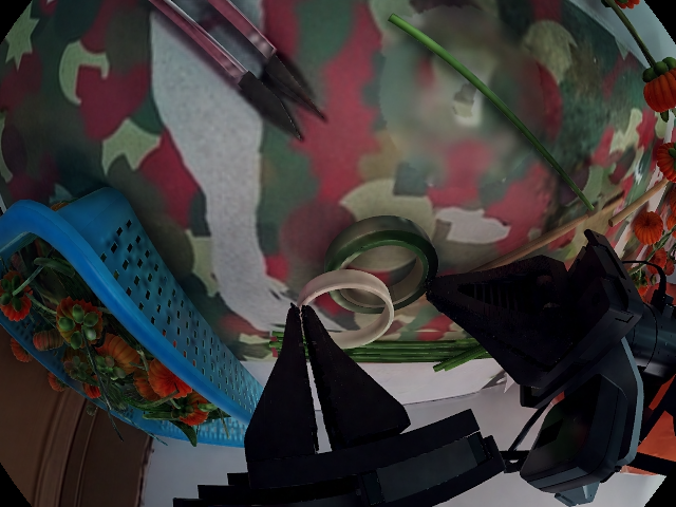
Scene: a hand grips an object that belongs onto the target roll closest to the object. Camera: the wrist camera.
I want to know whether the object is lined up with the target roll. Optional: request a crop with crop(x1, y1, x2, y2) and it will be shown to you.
crop(120, 60, 460, 400)
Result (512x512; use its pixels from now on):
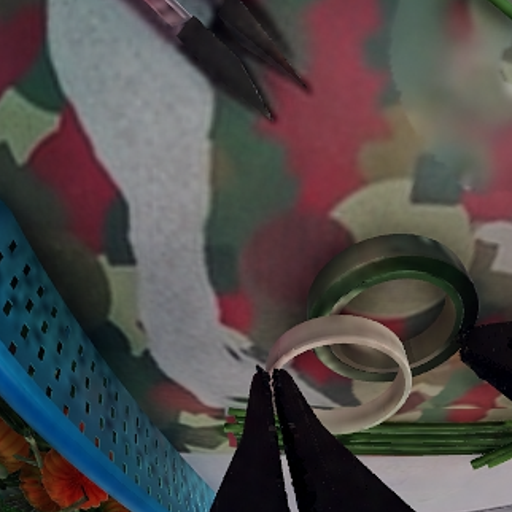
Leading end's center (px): (336, 370)
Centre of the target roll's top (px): (396, 328)
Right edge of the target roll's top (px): (480, 311)
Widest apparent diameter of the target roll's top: 175 px
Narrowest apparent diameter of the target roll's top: 123 px
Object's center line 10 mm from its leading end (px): (338, 391)
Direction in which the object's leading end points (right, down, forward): [-0.05, -0.57, 0.82]
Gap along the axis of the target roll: 9.0 mm
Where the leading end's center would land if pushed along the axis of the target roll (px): (334, 351)
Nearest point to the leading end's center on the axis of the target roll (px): (401, 346)

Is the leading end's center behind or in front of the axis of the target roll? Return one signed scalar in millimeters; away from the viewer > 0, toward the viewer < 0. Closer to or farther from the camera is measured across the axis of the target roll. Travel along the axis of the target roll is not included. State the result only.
6.0

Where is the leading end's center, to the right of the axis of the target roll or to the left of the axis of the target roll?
Left

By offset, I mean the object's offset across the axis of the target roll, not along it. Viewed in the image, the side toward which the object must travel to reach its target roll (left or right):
Right

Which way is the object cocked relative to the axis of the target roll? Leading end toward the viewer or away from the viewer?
Away
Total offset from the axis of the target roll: 24.1 mm
